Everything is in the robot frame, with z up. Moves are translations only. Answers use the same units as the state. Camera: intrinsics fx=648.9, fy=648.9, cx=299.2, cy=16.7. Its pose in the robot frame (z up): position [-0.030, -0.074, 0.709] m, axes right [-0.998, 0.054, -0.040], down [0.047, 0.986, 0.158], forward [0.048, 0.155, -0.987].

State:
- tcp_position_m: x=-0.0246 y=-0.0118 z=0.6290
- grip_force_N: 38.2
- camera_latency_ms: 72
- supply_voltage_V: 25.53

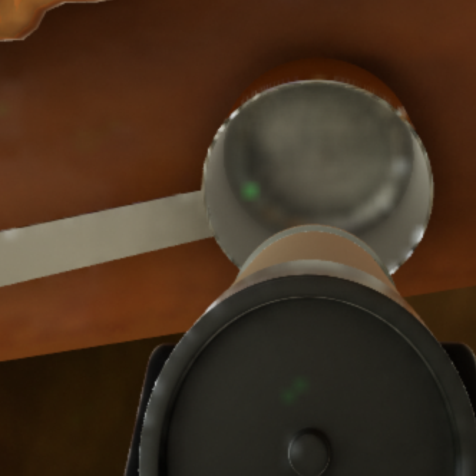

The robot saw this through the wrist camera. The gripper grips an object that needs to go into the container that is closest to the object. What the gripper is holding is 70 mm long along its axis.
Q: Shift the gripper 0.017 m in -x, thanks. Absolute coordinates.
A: x=-0.0416 y=-0.0118 z=0.6290

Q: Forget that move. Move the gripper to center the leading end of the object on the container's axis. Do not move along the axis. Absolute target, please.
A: x=-0.0252 y=-0.0246 z=0.6290

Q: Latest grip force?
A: 38.2 N
